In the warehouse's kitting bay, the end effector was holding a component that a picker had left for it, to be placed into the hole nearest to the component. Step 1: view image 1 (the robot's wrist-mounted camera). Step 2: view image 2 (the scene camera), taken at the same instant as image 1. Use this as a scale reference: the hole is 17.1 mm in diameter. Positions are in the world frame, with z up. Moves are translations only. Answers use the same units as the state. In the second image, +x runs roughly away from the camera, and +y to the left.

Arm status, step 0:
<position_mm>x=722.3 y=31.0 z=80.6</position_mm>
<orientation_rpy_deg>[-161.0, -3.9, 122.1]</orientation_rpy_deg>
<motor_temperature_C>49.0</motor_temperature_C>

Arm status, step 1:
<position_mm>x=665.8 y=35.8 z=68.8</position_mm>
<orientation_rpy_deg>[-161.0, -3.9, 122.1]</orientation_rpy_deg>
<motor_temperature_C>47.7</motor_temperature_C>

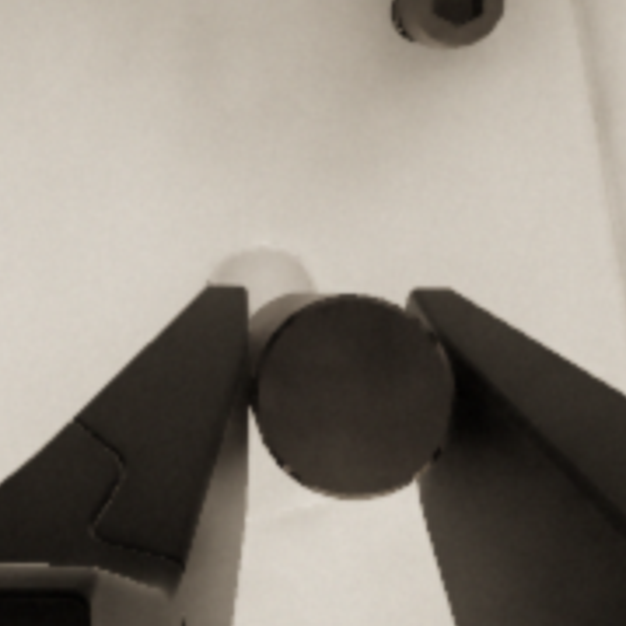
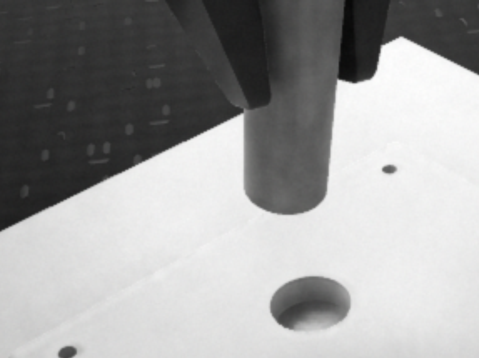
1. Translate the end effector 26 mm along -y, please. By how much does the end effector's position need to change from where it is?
x=0.0 y=-26.0 z=0.0
